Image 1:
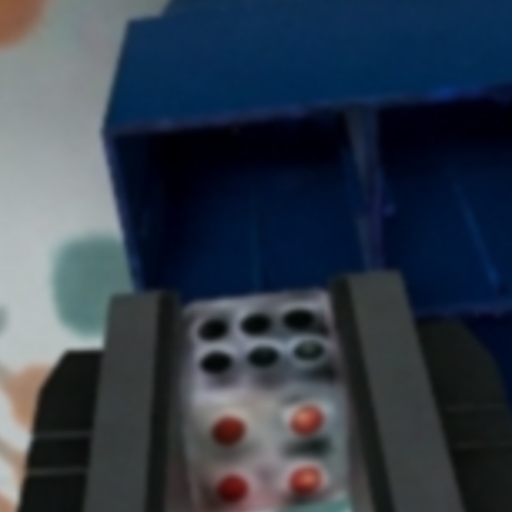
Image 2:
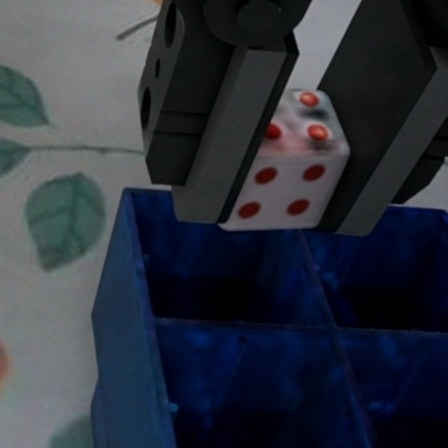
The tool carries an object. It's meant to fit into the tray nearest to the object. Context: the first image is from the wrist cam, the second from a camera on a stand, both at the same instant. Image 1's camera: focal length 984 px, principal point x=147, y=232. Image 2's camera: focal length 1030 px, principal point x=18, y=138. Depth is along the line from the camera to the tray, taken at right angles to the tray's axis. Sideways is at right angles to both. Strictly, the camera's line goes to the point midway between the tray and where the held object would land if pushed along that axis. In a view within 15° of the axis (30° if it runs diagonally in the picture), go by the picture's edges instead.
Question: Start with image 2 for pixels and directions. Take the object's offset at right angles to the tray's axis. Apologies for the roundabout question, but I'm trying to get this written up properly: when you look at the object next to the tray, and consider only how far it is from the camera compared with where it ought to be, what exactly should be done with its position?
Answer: Move it farther from the camera
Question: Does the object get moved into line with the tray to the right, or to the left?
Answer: left
